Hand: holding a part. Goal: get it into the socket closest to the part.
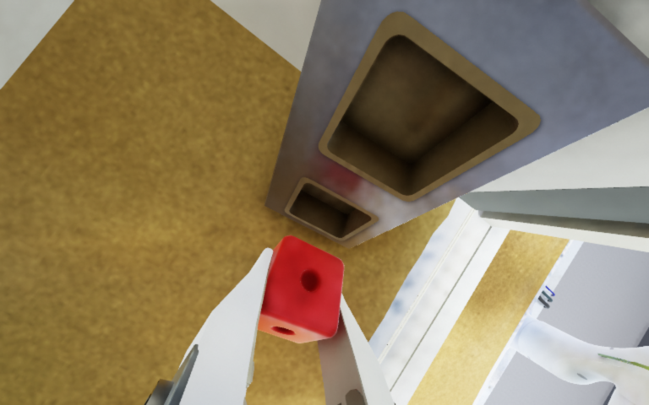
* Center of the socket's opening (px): x=326, y=214
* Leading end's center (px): x=303, y=258
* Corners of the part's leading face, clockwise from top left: x=288, y=231, x=346, y=259, x=315, y=279, x=265, y=257
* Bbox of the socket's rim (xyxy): [288, 180, 374, 239]
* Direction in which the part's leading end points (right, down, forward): [0.17, -0.68, 0.71]
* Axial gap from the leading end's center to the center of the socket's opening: 26.4 mm
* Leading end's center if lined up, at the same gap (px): x=309, y=257
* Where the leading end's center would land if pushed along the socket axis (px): x=320, y=218

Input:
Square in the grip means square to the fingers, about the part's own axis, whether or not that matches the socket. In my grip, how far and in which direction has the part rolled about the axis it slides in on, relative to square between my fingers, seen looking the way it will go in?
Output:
3° counterclockwise

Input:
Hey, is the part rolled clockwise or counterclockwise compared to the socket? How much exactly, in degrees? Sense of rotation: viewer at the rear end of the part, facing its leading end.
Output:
Clockwise, 5 degrees

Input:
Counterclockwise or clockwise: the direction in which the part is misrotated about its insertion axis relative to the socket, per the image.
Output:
clockwise

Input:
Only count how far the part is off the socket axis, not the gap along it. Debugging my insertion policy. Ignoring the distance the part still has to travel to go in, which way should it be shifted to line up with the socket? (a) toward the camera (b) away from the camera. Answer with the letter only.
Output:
a

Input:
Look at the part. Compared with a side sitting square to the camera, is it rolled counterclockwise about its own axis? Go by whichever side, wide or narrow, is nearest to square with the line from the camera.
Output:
No

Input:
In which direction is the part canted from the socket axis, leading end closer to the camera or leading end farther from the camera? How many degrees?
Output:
Farther, 13 degrees

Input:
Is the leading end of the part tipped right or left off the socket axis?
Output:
Left
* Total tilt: 14 degrees
